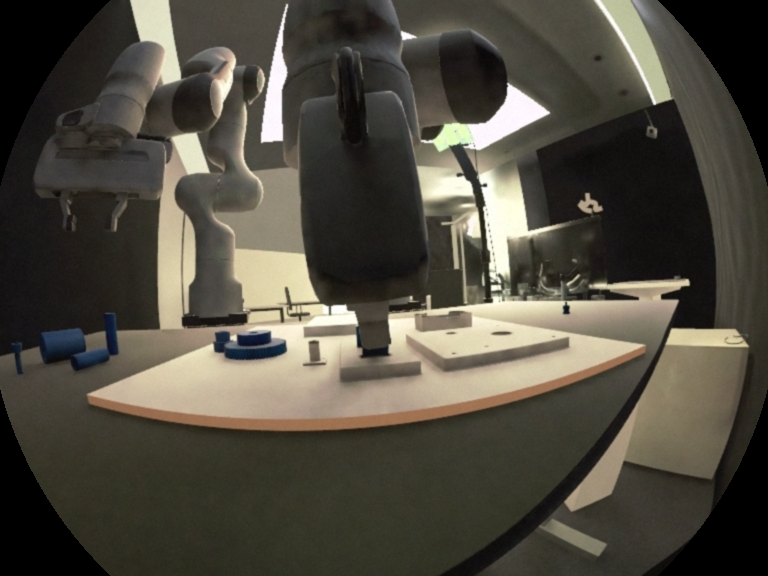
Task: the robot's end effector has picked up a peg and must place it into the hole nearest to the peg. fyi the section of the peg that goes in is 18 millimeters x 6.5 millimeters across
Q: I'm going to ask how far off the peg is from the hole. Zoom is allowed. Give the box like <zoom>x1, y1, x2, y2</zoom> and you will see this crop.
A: <zoom>330, 300, 430, 400</zoom>
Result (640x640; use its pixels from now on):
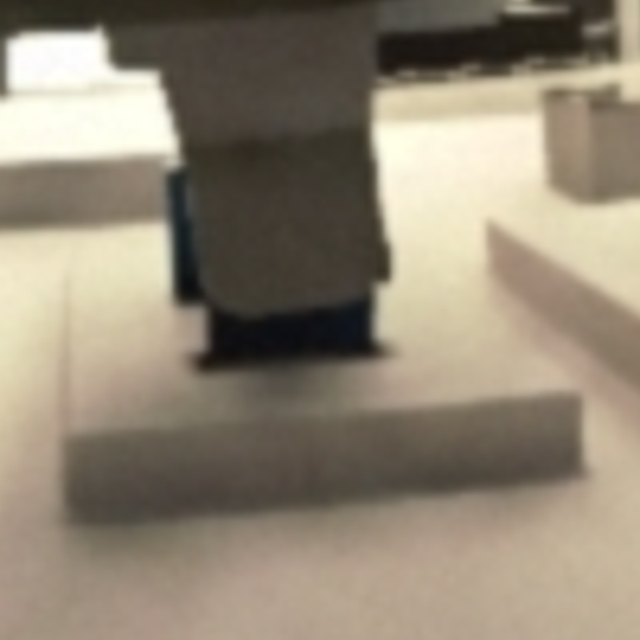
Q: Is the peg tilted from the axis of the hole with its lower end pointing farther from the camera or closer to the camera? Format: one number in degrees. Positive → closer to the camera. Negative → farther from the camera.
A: -11
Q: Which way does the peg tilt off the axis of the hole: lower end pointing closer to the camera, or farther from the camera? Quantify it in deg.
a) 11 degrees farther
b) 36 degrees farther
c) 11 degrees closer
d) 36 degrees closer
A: a
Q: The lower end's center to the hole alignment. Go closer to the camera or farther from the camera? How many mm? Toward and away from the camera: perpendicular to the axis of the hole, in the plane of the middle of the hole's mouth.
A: Unclear from this view: probably between 4.0 mm closer and 9.0 mm farther. I'd look again from closer, or from another side.
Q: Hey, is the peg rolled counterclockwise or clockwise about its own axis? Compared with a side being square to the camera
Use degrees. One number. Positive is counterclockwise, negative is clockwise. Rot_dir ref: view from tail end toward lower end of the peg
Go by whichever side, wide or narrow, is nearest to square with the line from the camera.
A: 4
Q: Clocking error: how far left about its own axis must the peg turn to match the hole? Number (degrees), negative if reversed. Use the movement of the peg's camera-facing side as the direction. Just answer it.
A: -3
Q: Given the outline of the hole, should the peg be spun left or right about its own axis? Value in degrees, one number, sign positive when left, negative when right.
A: -3
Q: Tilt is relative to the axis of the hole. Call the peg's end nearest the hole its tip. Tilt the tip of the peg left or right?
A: Right
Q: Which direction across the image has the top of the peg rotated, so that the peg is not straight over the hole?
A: Right
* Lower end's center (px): [289, 344]
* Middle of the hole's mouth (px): [289, 356]
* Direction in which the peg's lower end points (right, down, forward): [-0.03, 0.98, 0.17]
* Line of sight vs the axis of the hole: 77 degrees
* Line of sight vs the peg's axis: 66 degrees
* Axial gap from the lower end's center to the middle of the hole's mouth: 1.2 mm
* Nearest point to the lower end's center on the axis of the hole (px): [289, 345]
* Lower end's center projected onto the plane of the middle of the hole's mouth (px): [290, 355]
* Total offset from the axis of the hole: 0.3 mm
